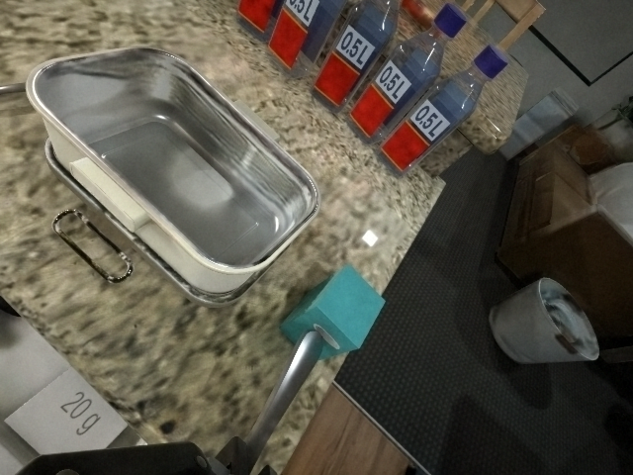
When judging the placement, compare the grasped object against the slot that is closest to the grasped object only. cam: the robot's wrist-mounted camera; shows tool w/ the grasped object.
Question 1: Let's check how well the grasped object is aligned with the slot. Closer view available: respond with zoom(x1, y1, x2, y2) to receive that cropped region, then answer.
zoom(240, 290, 380, 430)
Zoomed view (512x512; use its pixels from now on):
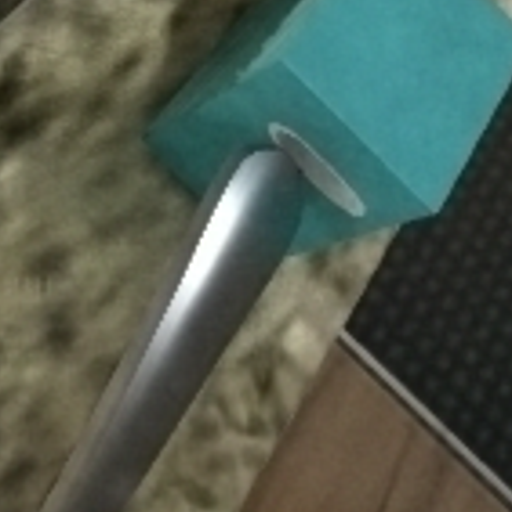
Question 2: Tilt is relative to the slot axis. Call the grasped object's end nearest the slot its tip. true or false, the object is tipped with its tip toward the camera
false
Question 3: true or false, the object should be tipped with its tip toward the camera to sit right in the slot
true
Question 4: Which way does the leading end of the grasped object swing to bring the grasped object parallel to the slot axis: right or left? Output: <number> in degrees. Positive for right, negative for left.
4
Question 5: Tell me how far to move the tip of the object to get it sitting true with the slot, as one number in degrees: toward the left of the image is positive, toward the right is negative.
-4°
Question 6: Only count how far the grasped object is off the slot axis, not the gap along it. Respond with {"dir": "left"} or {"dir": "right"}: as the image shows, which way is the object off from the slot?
{"dir": "left"}
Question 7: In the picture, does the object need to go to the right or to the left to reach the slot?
It needs to go to the right.
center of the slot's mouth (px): [316, 169]
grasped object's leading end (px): [285, 154]
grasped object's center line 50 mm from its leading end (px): [162, 363]
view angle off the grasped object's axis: 49°
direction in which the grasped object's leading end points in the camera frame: [0.40, -0.41, 0.82]
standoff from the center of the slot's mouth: 1.2 mm
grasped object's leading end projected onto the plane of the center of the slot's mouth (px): [288, 149]
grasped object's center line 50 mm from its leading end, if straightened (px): [128, 377]
